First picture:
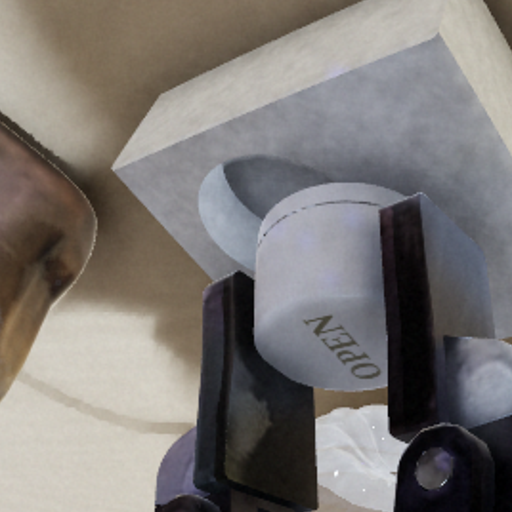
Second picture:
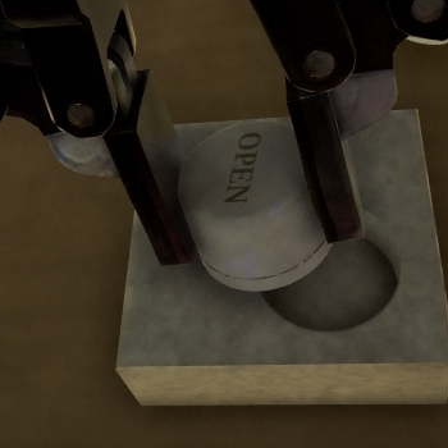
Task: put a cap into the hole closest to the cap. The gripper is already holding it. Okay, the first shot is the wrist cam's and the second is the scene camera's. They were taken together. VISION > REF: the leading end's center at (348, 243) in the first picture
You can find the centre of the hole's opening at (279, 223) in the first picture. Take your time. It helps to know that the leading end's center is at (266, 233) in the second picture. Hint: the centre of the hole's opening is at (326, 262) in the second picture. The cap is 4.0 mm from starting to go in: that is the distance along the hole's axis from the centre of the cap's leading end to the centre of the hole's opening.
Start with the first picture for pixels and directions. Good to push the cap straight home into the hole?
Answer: No. Swing the cap's tail end 13.7° to the left, pivoting on its leading end. Move the cap 12.5 mm to the left and 5.8 mm further from the camera. Then slide it straight in.
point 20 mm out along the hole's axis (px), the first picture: (244, 306)
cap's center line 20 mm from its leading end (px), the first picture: (345, 342)
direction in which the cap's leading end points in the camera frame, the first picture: [0.03, -0.79, 0.62]
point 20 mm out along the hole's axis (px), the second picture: (322, 215)
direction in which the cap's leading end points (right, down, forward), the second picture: [0.28, 0.72, 0.63]
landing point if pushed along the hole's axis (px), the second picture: (268, 242)
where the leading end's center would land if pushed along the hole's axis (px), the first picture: (353, 227)

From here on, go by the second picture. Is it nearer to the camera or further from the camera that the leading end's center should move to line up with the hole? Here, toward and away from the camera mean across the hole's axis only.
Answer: nearer

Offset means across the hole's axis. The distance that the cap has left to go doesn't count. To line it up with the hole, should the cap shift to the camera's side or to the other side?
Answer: the camera's side
